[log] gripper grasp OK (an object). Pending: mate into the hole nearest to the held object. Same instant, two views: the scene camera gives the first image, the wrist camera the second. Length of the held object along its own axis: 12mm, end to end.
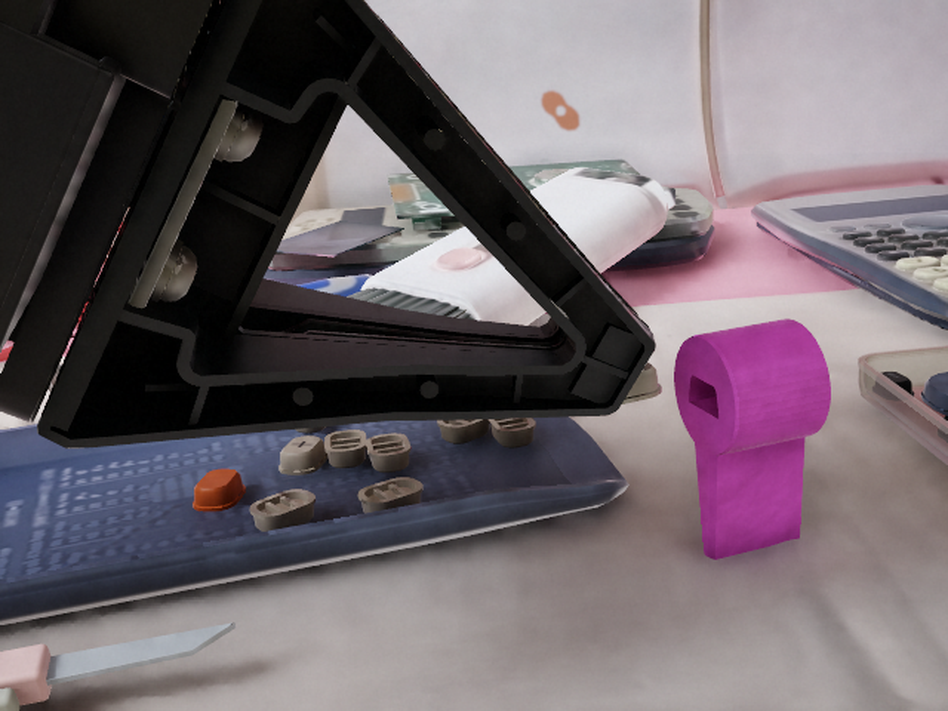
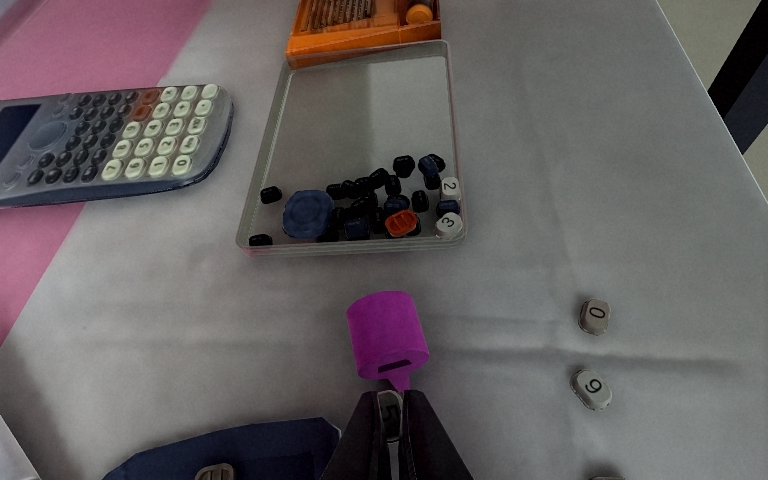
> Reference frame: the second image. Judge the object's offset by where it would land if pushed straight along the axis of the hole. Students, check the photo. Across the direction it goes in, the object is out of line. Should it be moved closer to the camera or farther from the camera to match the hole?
Farther
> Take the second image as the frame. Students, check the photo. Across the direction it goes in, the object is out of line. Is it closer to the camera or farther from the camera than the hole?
Closer
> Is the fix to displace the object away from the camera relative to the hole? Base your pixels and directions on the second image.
Yes
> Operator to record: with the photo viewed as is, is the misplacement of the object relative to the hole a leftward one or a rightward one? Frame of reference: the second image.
Leftward
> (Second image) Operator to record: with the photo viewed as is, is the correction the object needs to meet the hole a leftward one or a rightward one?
Rightward
